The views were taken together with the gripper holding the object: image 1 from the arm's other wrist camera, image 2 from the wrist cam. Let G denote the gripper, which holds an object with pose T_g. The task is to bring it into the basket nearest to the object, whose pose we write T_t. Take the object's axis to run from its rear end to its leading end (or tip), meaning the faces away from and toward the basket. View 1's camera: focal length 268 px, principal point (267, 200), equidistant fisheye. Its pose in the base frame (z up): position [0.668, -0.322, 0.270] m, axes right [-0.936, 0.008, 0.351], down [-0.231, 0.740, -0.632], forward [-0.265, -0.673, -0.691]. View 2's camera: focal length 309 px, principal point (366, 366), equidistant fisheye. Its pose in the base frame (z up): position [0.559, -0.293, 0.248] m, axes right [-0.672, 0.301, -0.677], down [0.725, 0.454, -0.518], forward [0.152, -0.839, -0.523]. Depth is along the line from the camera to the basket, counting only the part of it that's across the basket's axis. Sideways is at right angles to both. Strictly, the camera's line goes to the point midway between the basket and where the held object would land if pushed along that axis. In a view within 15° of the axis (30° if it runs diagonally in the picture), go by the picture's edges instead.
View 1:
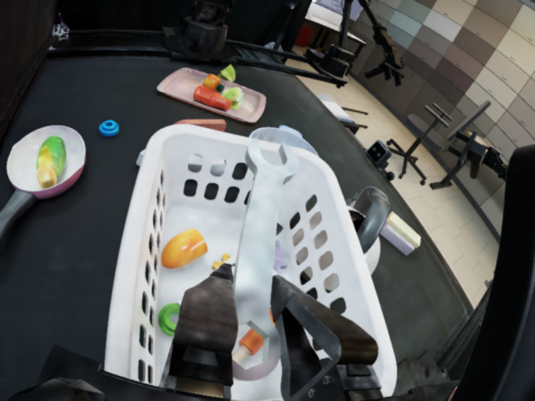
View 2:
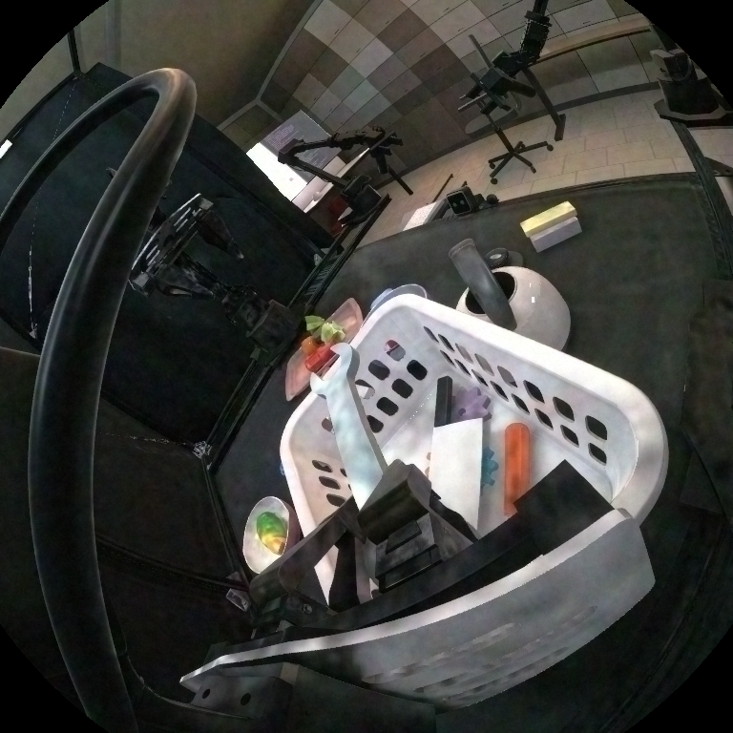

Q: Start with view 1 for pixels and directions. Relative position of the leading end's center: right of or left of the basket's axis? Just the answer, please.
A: left
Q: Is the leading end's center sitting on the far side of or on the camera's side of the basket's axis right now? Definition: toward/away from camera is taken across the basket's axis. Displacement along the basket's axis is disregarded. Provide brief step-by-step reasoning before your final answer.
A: View 1: leading end at (262, 235), basket at (260, 249)
View 2: leading end at (365, 439), basket at (396, 442)
Let g be the gap along the axis, d the offset away from view 1's camera, and s the offset to the right in view 1
s ≈ -4.5 mm
In view 1 it looks 8.8 mm out along the axis: 0.6 g + 0.8 d + 0.01 s = 8.8
In view 2 it looks 8.0 mm across the axis (down is positive): -0.74 d - 0.67 s = 8.0
Solving: g = 23.7 mm, d = -6.7 mm
So: camera's side
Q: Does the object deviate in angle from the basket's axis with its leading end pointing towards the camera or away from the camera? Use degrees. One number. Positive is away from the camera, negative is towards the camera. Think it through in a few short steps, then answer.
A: Leading end at (262, 235)
10 mm back along its center line: (268, 227)
If it were straight, that would be at (267, 226)
The difference has a component of 0.7 px towards the camera
At about 1.17 px/mm, that's 0.7 / 1.17 = 0.6 mm
Its rear end leans asin(0.6 / 10) = 3° that way, so its leading end points away from the camera
So: 3
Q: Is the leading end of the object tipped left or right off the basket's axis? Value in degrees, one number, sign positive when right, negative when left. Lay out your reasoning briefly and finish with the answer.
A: Leading end at (262, 235)
10 mm back along its center line: (268, 227)
If it were straight, that would be at (267, 226)
The difference has a component of 0.5 px right
At about 1.56 px/mm, that's 0.5 / 1.56 = 0.3 mm
Its rear end leans asin(0.3 / 10) = 2° that way, so its leading end points left
So: -2
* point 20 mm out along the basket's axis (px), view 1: (270, 235)
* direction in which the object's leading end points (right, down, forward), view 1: [-0.35, 0.58, 0.73]
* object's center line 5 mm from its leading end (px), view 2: (359, 437)
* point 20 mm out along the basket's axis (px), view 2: (375, 430)
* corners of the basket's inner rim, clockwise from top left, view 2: (394, 301), (657, 432), (388, 687), (286, 435)
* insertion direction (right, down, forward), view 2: [0.68, 0.52, 0.52]
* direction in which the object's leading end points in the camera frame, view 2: [0.65, 0.49, 0.58]
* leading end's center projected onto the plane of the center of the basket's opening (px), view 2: (390, 453)
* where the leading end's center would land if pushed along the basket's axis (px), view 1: (251, 252)
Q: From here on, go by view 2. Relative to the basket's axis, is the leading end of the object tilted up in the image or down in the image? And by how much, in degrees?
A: up, 1°
